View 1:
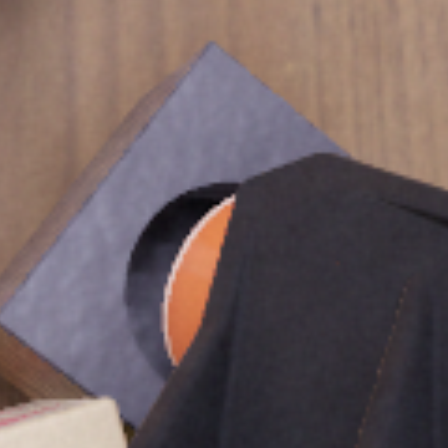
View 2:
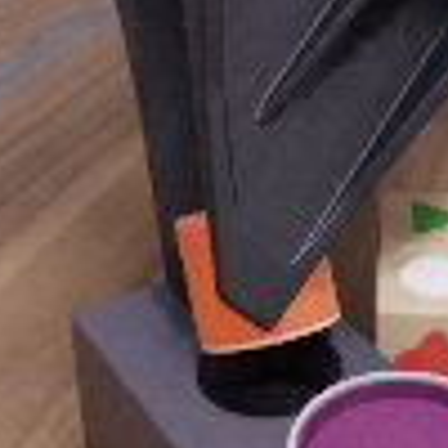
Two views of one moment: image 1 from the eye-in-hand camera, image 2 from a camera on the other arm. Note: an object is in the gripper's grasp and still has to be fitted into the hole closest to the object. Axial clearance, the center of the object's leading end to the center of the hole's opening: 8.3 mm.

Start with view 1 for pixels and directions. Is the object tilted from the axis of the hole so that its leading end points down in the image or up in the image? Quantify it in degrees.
24° up
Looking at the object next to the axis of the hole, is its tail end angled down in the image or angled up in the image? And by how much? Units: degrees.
24° down
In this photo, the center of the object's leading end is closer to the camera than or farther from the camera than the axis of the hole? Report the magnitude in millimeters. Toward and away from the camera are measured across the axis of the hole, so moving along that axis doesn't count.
0 mm
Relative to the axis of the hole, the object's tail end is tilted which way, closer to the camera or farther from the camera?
Farther
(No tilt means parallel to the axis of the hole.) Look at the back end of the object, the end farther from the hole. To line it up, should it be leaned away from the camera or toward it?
Toward it
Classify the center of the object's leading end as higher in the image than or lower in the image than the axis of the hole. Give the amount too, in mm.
1 mm lower
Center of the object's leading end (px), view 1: (253, 294)
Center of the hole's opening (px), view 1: (234, 292)
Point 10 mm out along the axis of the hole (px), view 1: (258, 286)
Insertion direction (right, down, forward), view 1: [-0.35, 0.19, 0.92]
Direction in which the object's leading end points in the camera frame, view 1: [-0.64, -0.17, 0.75]
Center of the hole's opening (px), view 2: (269, 368)
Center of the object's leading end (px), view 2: (271, 331)
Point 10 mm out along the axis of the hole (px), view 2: (269, 326)
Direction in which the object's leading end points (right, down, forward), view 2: [0.22, 0.98, 0.01]
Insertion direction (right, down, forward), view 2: [-0.02, 0.90, 0.44]
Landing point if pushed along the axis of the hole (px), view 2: (272, 365)
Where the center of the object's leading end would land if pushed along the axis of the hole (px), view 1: (233, 299)
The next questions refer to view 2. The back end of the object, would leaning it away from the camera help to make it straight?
No
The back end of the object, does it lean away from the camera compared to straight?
Yes
